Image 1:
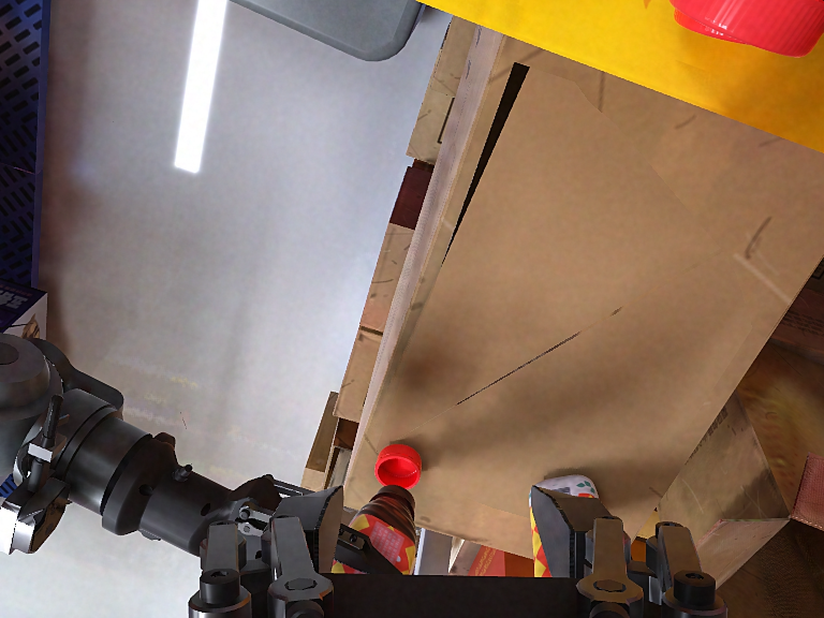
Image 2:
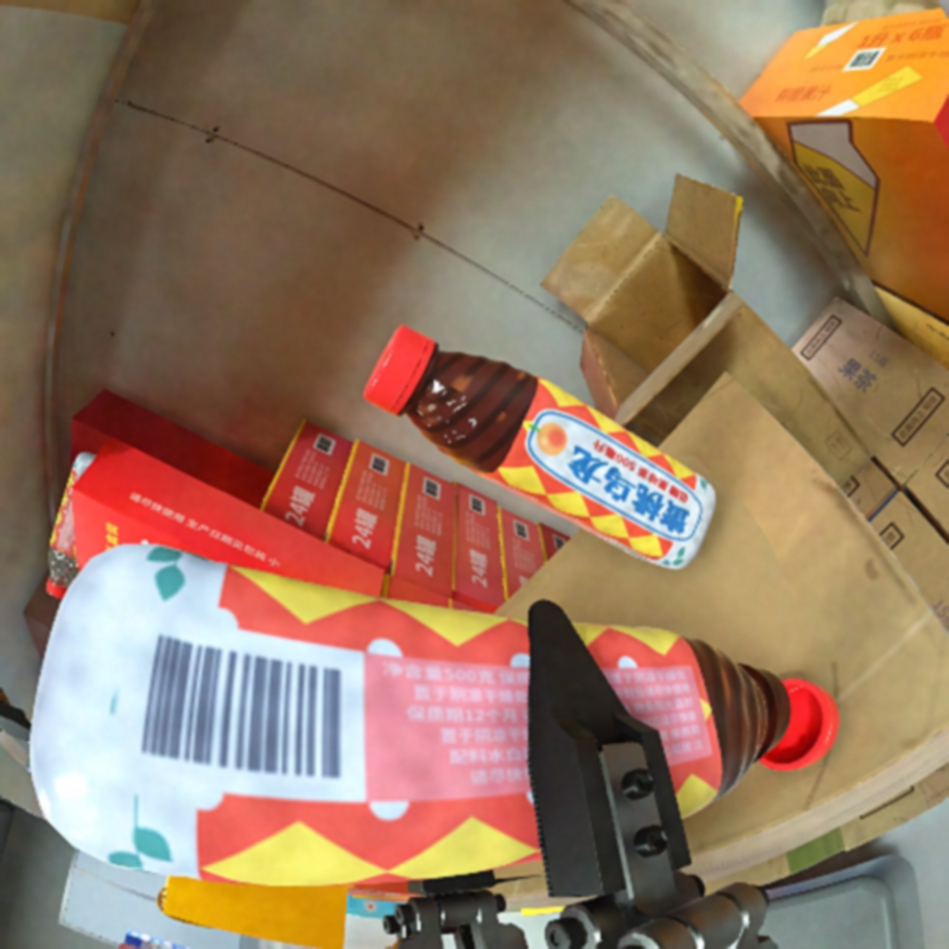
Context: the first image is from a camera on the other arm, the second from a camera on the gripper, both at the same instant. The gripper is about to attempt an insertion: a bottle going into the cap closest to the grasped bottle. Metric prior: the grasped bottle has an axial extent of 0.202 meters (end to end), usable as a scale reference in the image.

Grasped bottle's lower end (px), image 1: (395, 502)
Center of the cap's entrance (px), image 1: (397, 473)
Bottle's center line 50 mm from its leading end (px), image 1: (379, 539)
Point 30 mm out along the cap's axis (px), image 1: (392, 498)
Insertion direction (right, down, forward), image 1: [0.11, -0.51, 0.86]
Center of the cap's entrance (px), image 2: (786, 724)
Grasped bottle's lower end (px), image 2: (752, 712)
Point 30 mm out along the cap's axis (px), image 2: (754, 719)
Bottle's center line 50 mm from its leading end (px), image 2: (667, 729)
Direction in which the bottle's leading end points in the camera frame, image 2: [0.89, 0.22, 0.39]
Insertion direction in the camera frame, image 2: [0.85, 0.42, 0.33]
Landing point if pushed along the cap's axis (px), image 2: (786, 717)
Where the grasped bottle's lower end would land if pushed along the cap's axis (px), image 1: (399, 475)
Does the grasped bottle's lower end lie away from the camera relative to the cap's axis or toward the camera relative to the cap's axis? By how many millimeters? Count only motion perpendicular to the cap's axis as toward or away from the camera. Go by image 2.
Away, 0.7 mm
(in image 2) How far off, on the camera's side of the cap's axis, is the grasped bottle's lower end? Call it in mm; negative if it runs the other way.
-0.7
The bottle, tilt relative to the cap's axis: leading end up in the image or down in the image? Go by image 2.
Up
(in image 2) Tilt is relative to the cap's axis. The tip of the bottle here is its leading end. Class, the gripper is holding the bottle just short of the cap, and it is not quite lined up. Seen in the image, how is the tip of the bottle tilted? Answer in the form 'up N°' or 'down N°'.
up 12.1°
